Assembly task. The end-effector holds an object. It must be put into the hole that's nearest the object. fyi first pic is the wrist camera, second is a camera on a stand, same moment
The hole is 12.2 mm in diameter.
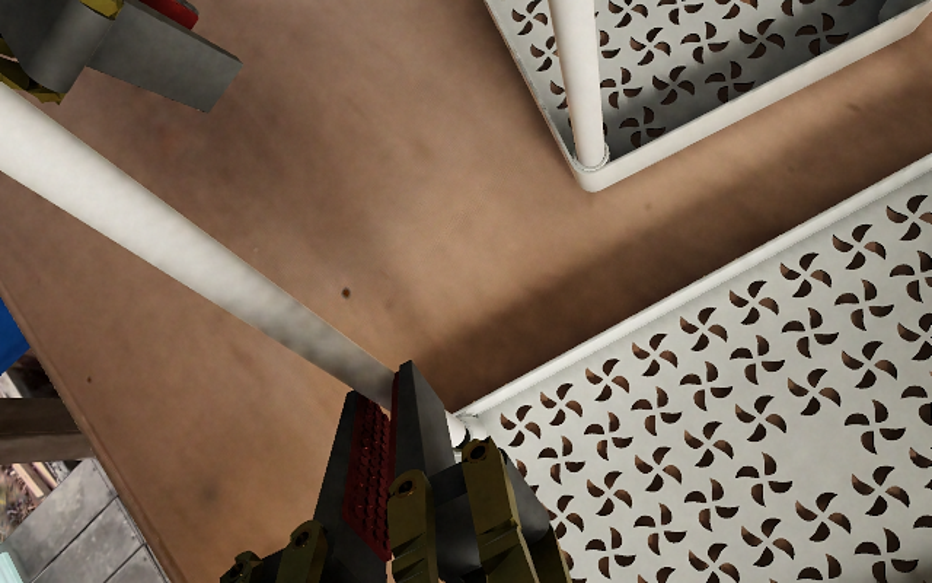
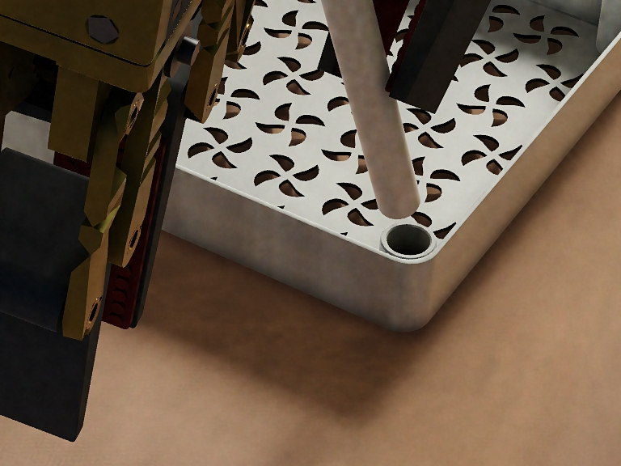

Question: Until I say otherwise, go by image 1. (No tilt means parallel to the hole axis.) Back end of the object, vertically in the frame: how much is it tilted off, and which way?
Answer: 21°, up

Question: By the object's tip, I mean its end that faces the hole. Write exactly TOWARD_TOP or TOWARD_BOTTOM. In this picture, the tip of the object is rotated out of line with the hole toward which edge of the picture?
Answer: TOWARD_BOTTOM

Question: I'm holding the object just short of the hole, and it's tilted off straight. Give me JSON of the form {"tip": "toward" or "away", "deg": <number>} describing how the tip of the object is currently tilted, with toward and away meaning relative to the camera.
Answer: {"tip": "toward", "deg": 3}

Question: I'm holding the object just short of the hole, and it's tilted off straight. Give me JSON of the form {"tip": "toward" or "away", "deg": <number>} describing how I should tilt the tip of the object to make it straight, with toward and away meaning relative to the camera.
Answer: {"tip": "away", "deg": 3}

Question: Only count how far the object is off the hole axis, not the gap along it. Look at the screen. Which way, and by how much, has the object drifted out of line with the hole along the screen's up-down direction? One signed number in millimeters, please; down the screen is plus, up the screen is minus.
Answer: -2 mm

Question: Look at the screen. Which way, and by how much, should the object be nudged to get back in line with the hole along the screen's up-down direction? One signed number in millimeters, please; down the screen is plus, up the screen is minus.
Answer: +2 mm

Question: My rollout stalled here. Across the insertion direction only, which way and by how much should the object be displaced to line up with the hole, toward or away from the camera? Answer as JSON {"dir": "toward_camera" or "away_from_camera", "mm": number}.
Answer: {"dir": "away_from_camera", "mm": 3}

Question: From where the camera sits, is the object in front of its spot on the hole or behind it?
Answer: in front
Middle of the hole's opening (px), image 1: [456, 437]
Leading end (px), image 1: [452, 433]
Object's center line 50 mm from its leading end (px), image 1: [396, 395]
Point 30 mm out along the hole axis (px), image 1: [434, 443]
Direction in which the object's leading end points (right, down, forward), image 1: [0.38, 0.47, 0.80]
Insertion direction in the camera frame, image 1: [0.27, 0.16, 0.95]
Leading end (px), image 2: [399, 201]
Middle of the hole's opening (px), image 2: [408, 239]
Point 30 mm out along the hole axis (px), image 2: [416, 157]
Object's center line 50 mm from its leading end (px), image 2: [372, 100]
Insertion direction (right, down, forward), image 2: [-0.04, 0.75, 0.66]
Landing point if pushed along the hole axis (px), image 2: [395, 237]
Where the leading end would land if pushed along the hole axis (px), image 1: [461, 431]

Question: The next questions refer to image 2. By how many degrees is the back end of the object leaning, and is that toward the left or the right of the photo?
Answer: 10°, toward the left.

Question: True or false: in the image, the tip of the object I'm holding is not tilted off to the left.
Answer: True

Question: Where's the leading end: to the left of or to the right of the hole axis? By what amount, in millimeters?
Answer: Left, 4 mm

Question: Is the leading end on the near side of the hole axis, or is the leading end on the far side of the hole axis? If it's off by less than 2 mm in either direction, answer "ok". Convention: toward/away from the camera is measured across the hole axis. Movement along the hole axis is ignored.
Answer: ok

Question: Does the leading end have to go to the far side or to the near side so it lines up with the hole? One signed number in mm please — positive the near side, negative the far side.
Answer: 0
